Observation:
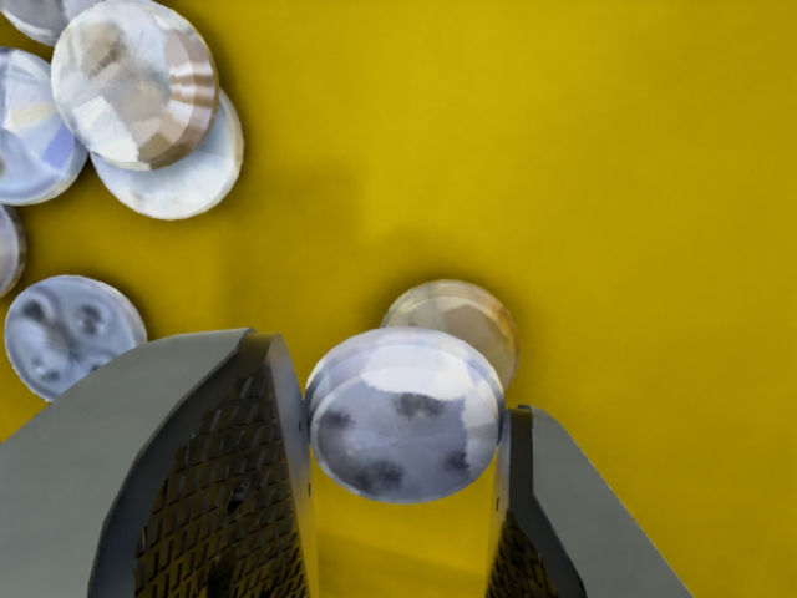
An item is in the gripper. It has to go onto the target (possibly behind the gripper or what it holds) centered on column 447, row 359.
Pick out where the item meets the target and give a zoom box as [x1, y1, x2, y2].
[260, 158, 700, 598]
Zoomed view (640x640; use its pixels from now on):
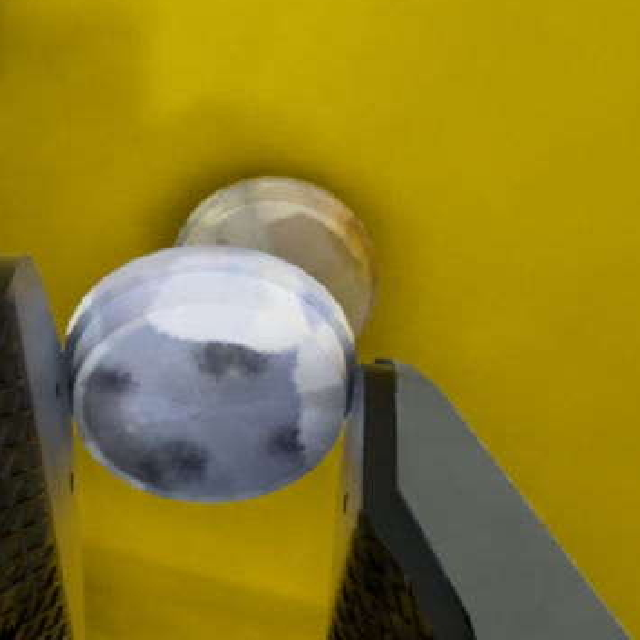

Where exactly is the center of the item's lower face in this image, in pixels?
[208, 359]

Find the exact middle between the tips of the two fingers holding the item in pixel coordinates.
[210, 366]

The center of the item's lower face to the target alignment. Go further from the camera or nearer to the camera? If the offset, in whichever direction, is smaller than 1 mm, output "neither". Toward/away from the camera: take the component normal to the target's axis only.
further

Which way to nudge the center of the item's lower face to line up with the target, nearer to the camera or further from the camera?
further

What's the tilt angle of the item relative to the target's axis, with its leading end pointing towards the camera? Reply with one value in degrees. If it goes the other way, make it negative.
16.4

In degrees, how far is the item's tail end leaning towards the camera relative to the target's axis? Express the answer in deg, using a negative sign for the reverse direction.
-16.4

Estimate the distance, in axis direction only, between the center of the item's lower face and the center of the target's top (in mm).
28.4 mm

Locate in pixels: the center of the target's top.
[272, 293]

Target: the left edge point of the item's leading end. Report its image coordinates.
[63, 353]

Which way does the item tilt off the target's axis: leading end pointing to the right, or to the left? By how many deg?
left, 5.1°

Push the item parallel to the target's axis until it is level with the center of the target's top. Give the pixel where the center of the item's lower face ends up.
[226, 256]
